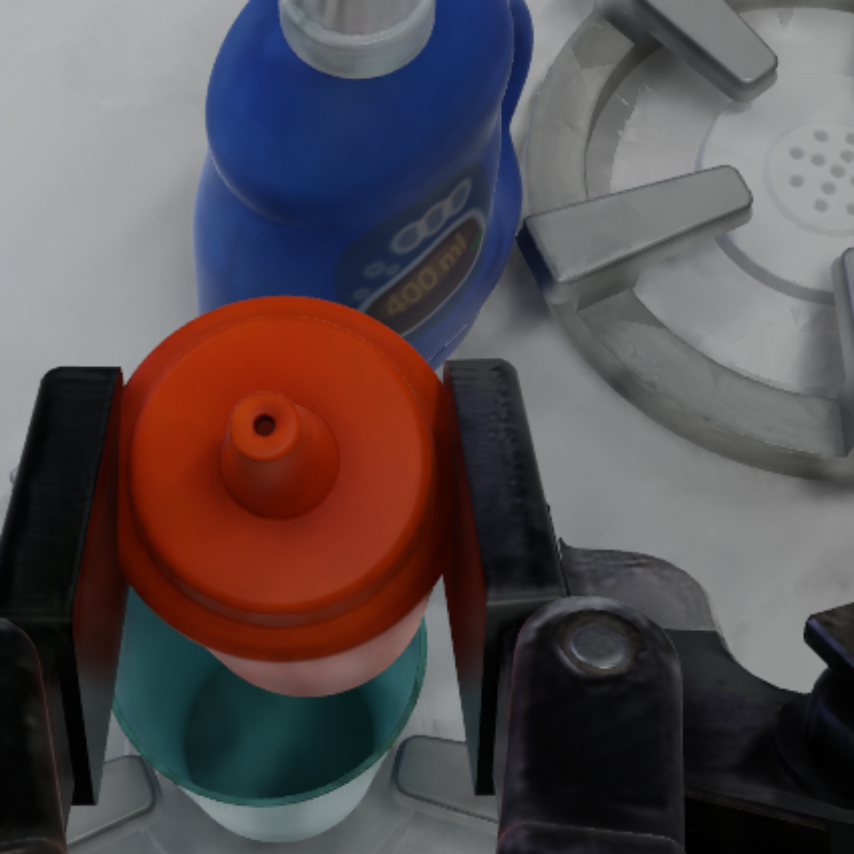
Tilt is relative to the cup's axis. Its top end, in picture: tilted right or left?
left

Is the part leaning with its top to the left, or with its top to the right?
Top to the left

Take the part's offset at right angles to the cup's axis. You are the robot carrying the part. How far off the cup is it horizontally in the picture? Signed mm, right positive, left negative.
+8 mm

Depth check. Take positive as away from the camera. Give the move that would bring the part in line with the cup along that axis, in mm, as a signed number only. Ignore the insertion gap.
-6

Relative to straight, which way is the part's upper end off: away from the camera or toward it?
Its upper end is off toward the camera.

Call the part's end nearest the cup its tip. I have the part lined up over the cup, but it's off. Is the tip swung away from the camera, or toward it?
Away from the camera.
